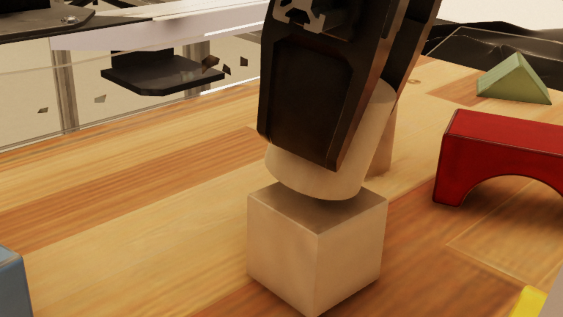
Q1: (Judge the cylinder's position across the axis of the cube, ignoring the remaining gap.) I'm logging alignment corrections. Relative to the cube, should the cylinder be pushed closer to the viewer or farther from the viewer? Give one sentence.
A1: It should be pushed closer to the viewer.
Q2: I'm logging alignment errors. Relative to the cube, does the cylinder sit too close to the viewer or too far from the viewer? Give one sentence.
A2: It sits too far from the viewer.
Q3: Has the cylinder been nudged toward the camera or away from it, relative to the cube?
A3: Away from it
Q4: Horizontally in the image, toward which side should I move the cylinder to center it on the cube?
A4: The right.
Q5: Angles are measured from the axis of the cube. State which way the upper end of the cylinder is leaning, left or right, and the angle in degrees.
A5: Right, 14 degrees
